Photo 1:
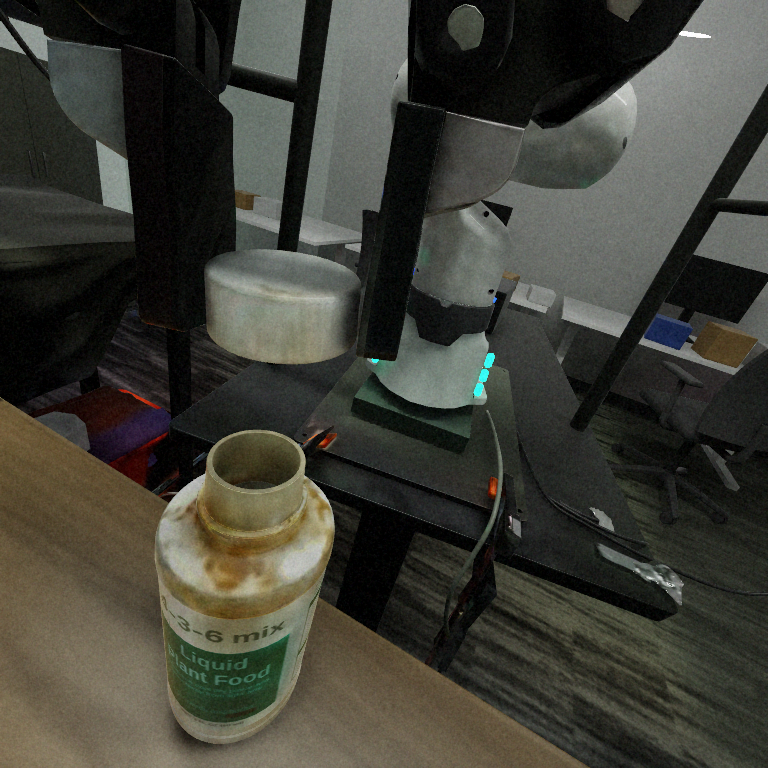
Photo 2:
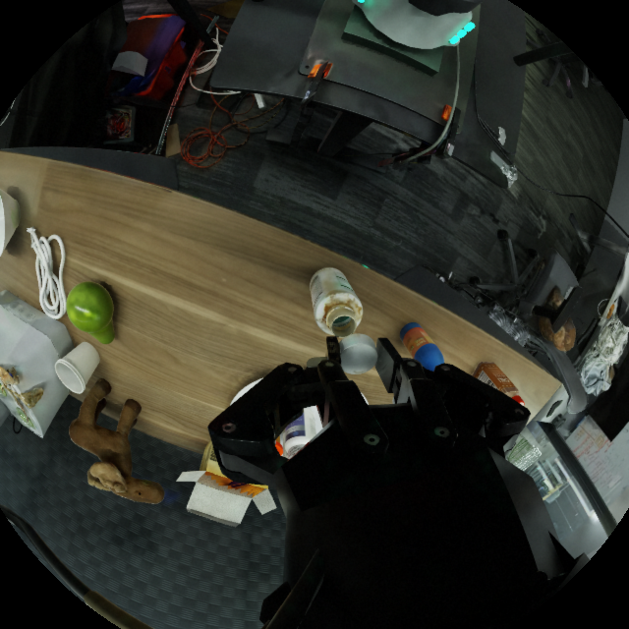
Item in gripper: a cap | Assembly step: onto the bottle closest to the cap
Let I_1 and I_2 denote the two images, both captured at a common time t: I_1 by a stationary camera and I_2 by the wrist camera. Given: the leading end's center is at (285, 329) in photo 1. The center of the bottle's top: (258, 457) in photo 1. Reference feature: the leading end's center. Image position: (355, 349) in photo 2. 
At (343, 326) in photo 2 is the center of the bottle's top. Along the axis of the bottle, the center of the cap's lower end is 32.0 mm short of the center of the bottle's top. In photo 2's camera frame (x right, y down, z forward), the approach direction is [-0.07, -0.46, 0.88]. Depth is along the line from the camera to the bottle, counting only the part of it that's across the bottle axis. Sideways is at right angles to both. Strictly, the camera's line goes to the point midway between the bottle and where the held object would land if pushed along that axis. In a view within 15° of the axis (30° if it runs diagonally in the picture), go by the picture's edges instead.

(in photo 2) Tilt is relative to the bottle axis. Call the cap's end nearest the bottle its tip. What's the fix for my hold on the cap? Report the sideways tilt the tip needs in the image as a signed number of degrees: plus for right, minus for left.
-4°

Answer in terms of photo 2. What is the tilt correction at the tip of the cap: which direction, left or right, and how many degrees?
Left, 4°

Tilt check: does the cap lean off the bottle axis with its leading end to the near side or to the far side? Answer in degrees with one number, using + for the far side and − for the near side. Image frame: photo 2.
-2

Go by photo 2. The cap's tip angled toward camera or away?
toward
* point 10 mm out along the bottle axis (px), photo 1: (261, 422)
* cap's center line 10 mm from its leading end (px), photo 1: (287, 277)
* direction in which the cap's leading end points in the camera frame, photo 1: [-0.17, 0.83, 0.53]
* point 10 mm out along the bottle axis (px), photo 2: (345, 333)
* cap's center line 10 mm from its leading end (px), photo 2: (358, 359)
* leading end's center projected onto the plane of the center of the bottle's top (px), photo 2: (347, 325)
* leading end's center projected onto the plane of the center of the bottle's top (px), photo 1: (271, 458)

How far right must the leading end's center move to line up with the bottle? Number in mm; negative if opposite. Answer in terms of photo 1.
-3
